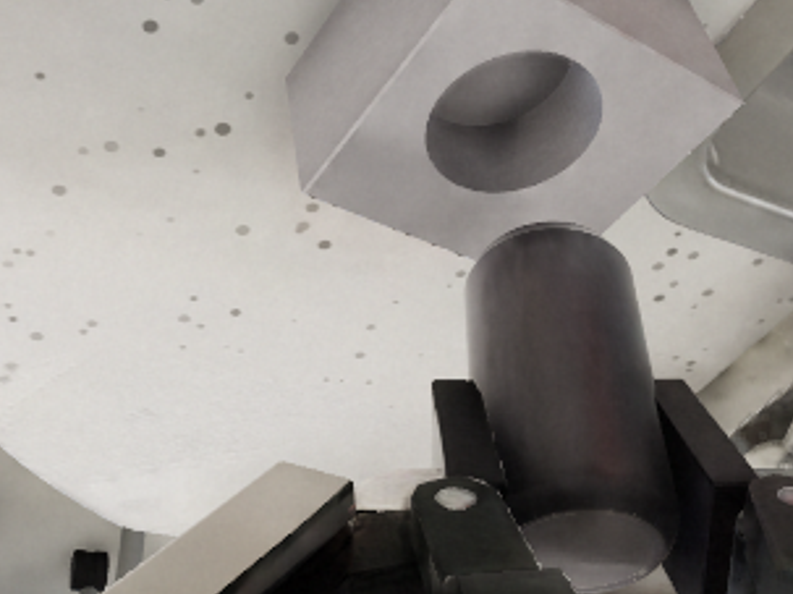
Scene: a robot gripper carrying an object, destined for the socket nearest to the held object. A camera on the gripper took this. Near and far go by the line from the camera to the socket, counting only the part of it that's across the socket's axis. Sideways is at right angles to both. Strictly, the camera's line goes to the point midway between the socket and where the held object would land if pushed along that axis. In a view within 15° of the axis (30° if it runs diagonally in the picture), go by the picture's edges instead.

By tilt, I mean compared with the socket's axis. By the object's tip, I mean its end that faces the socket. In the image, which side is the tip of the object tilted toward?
Right

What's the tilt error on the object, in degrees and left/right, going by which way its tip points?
7° right

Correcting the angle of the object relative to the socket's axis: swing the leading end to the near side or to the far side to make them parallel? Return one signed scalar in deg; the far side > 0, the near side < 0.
-6

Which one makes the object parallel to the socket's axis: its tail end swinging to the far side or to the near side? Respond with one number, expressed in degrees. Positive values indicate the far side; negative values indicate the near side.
+6

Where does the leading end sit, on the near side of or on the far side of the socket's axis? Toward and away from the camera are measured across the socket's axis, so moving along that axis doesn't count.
Far side

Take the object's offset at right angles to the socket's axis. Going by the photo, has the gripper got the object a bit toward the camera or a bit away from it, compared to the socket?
A bit away from the camera, 14.8 mm.
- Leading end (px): (545, 273)
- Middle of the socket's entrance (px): (513, 126)
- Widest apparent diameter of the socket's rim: 184 px
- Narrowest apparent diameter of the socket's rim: 133 px
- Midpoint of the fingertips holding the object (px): (553, 425)
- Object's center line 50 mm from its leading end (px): (577, 527)
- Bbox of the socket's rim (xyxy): [425, 50, 602, 192]
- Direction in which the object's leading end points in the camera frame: [0.03, -0.75, 0.66]
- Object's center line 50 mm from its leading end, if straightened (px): (627, 534)
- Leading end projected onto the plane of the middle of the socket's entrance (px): (518, 189)
